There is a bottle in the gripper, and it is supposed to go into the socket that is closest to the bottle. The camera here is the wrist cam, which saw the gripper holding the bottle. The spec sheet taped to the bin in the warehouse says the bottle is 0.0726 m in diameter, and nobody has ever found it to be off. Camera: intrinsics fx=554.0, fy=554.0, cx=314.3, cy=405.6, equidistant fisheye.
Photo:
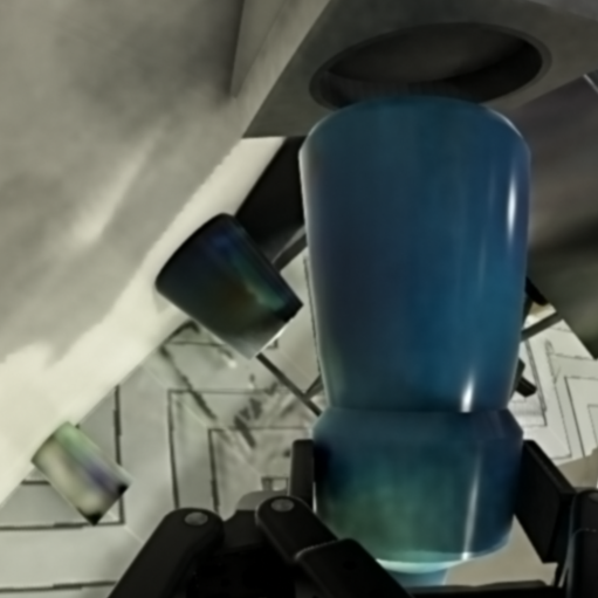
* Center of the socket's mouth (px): (431, 78)
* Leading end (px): (414, 143)
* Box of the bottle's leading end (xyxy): [306, 94, 521, 178]
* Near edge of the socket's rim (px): (425, 29)
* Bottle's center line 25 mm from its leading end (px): (417, 216)
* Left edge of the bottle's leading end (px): (310, 150)
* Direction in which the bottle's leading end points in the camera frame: [0.00, -1.00, -0.07]
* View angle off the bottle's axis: 67 degrees
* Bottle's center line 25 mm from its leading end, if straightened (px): (426, 218)
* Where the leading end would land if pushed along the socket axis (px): (403, 81)

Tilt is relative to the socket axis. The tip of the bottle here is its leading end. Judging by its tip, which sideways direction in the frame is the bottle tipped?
Right

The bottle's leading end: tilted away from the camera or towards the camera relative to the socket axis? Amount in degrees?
8 degrees away

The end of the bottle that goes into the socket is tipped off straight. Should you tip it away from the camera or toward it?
toward

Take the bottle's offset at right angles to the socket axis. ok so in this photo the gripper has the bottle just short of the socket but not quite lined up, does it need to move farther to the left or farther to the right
farther to the right
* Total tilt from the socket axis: 10 degrees
